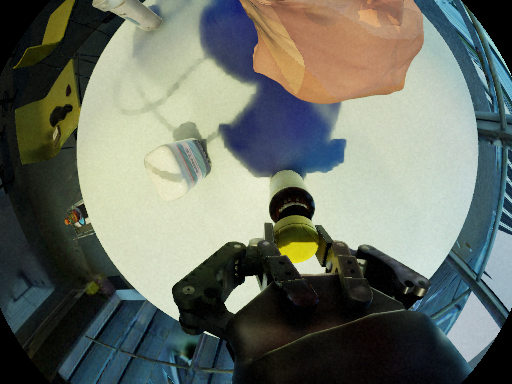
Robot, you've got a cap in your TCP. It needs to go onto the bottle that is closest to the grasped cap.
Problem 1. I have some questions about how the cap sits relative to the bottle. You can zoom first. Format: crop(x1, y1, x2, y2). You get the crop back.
crop(260, 180, 360, 280)
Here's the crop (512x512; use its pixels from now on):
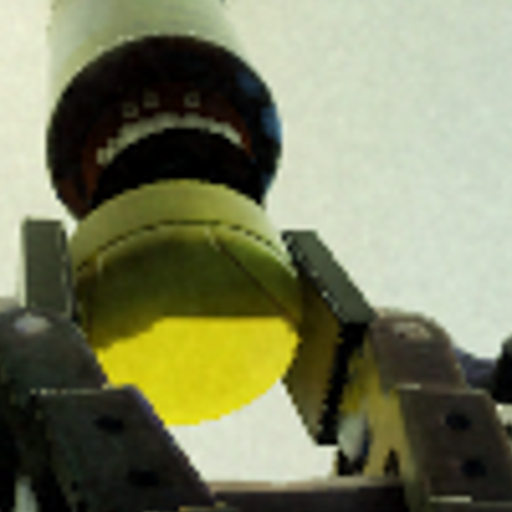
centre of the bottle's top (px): (178, 208)
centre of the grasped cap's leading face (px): (171, 278)
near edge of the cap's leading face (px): (151, 184)
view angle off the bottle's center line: 29°
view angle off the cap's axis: 39°
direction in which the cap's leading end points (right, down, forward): [0.05, -0.44, 0.90]
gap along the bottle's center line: 16.7 mm
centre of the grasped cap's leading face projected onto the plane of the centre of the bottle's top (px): (162, 230)
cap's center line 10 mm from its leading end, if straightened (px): (177, 311)

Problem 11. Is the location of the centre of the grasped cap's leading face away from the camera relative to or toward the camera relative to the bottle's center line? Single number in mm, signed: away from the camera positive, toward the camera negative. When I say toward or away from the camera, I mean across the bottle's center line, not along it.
+3.8

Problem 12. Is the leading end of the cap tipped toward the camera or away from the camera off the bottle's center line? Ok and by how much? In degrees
toward, 7°

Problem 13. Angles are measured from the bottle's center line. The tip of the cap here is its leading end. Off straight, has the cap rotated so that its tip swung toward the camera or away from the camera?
Toward the camera
